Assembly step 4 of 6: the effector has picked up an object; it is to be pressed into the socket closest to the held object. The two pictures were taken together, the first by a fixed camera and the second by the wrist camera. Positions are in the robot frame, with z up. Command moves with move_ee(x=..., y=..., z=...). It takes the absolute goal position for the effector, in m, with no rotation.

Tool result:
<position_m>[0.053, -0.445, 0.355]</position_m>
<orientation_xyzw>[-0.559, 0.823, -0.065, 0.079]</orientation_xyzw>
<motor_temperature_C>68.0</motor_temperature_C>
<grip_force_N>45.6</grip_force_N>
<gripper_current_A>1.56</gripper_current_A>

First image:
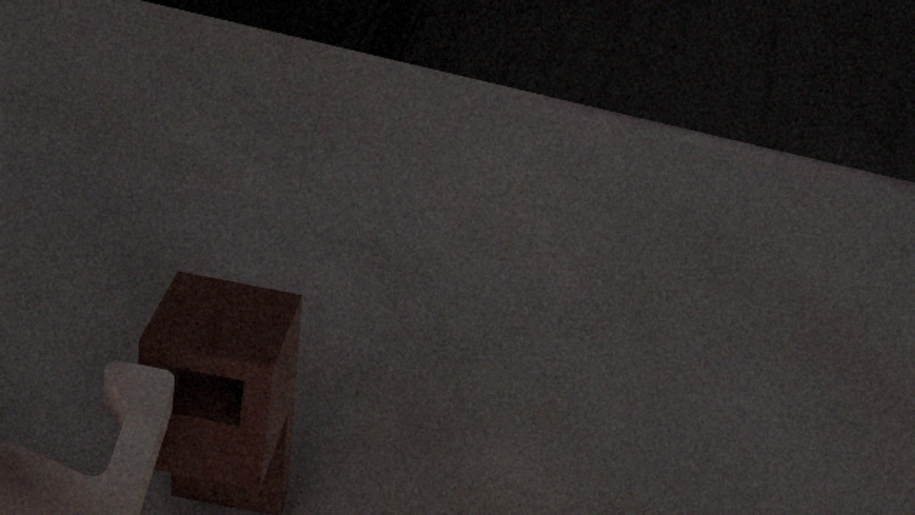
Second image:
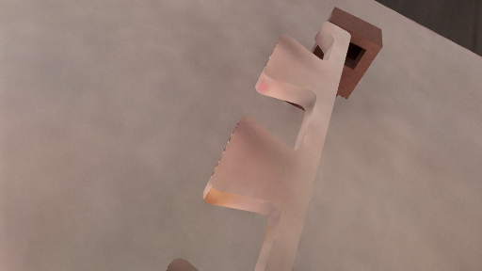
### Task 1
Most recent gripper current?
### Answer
1.56 A
